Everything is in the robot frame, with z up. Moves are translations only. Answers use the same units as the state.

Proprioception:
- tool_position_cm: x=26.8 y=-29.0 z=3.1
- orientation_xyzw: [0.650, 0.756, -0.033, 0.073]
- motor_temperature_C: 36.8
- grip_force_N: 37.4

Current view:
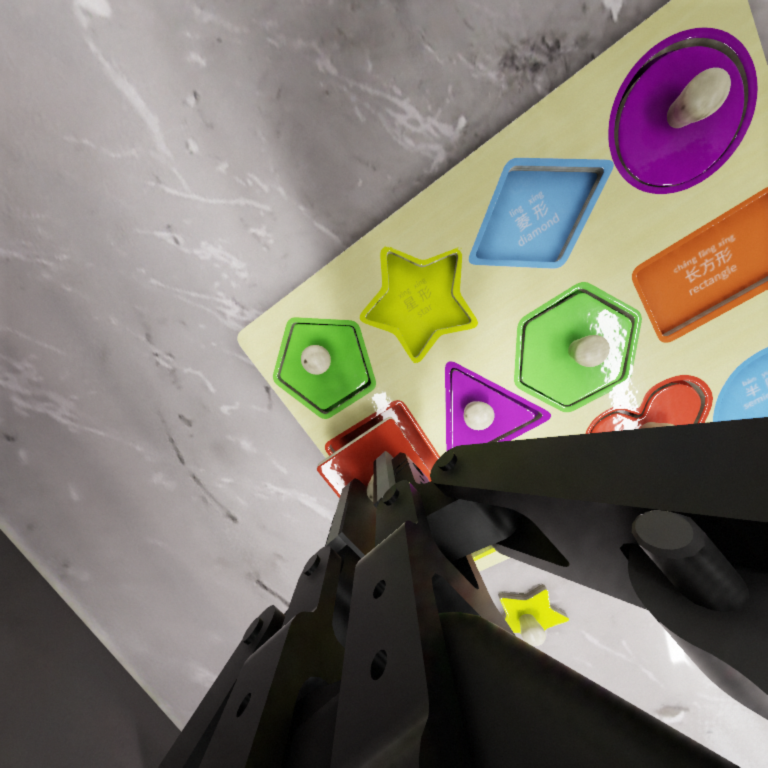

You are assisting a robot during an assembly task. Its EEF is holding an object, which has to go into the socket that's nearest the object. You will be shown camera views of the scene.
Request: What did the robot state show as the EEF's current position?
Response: x=26.8 y=-29.0 z=3.1
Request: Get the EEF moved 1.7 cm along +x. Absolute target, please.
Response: x=28.5 y=-29.0 z=3.1
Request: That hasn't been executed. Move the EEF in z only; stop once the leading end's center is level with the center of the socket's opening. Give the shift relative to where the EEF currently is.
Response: x=0.0 y=0.0 z=-1.1
